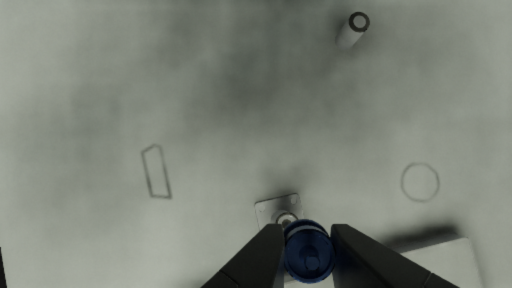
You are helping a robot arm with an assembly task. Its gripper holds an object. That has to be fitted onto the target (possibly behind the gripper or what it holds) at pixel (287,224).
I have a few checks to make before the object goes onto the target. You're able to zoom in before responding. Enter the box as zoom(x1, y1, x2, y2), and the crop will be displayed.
zoom(250, 180, 350, 280)
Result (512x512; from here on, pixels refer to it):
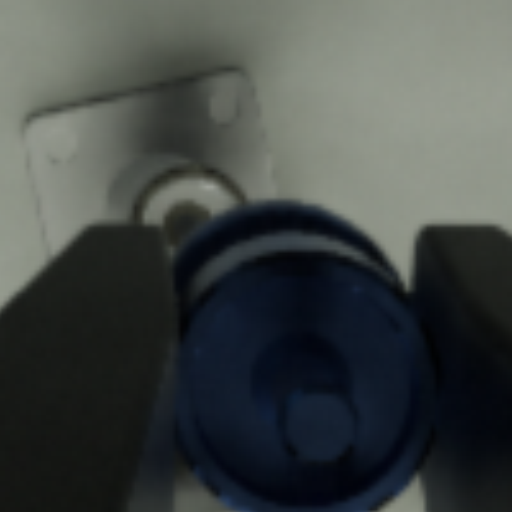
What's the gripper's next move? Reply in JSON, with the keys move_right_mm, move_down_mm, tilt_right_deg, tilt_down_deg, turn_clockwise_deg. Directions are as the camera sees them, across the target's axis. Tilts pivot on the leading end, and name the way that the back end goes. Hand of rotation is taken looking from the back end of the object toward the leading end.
{"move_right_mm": -1.3, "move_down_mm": -3.5, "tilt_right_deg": 6, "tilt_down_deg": -3, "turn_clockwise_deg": 0}
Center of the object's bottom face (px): x=277, y=330
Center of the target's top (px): x=193, y=230
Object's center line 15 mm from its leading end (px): x=304, y=390
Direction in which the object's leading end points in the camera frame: [0.04, 0.06, 1.00]
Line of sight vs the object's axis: 11.6°
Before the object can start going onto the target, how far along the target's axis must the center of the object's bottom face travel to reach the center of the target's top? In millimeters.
Hard to tell from nearly end-on: probably 14 to 29 mm. A look from the side would settle it.
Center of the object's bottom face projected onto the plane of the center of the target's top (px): x=213, y=283
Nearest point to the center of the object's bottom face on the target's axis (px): x=254, y=267
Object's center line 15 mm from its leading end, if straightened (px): x=339, y=376
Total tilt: 7.0°
